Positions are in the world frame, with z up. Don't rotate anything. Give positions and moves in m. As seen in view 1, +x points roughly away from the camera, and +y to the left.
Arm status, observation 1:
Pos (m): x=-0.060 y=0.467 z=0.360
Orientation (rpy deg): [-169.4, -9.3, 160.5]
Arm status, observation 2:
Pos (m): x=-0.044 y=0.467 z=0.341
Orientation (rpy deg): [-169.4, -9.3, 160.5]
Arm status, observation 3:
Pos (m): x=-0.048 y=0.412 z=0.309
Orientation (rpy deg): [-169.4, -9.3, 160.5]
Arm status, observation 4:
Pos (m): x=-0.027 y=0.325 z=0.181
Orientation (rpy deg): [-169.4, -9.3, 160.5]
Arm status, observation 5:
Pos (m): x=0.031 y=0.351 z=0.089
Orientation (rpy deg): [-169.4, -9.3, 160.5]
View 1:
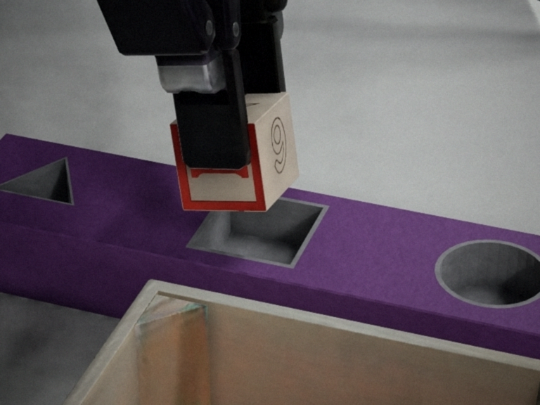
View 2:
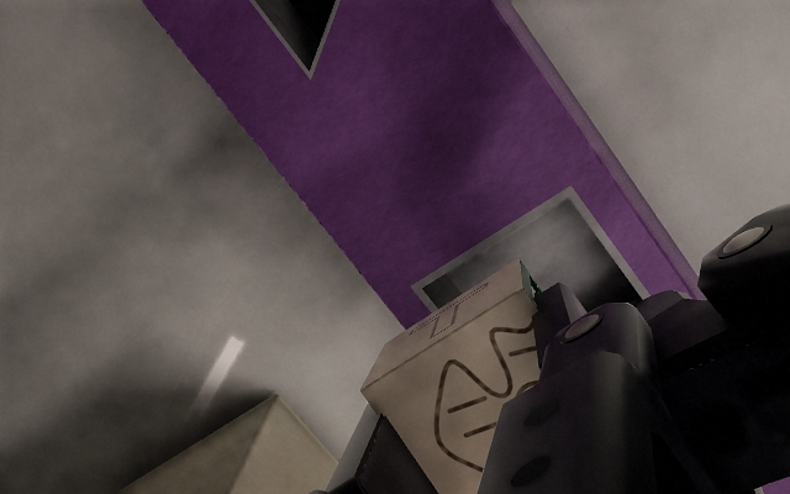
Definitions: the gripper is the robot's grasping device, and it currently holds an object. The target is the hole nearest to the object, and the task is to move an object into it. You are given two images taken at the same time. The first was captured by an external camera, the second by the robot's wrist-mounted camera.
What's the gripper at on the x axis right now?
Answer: 0.031 m
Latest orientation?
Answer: [-169.4, -9.3, 160.5]
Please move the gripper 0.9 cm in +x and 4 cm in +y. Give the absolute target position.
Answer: x=0.040 y=0.391 z=0.089
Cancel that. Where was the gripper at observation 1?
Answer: x=-0.060 y=0.467 z=0.360
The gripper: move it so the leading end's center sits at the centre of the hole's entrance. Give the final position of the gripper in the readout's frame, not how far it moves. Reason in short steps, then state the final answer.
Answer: Now at x=0.031 y=0.351 z=0.089
Move by x=0.007 y=-0.005 z=-0.018
x: 0.031 + 0.007 = 0.038
y: 0.351 - 0.005 = 0.346
z: 0.089 - 0.018 = 0.071
Answer: x=0.038 y=0.346 z=0.071
